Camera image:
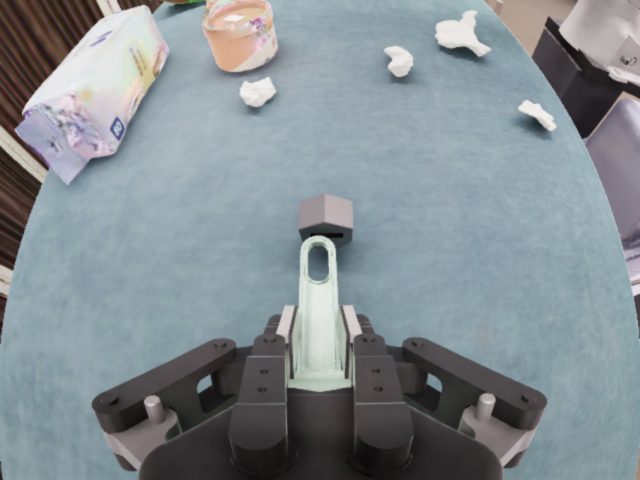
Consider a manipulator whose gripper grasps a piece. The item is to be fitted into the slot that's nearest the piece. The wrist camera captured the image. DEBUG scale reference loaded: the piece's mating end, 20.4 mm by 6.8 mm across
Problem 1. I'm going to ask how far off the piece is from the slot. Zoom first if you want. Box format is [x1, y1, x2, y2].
[230, 170, 400, 340]
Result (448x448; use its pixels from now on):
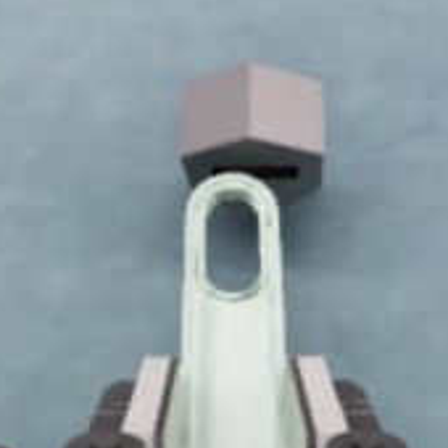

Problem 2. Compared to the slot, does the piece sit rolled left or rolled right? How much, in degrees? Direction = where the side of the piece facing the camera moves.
4° right
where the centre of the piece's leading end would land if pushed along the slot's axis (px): (232, 162)

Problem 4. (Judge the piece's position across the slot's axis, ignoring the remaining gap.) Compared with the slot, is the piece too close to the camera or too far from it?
Too close

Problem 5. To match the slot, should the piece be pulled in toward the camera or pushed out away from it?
Pushed out
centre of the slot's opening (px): (253, 173)

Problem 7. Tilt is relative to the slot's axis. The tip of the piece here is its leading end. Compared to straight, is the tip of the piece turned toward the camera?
No

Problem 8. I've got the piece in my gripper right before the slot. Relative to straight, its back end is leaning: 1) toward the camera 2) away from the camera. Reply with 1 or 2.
1
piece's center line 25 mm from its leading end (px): (232, 279)
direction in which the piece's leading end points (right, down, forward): [-0.01, -0.88, 0.48]
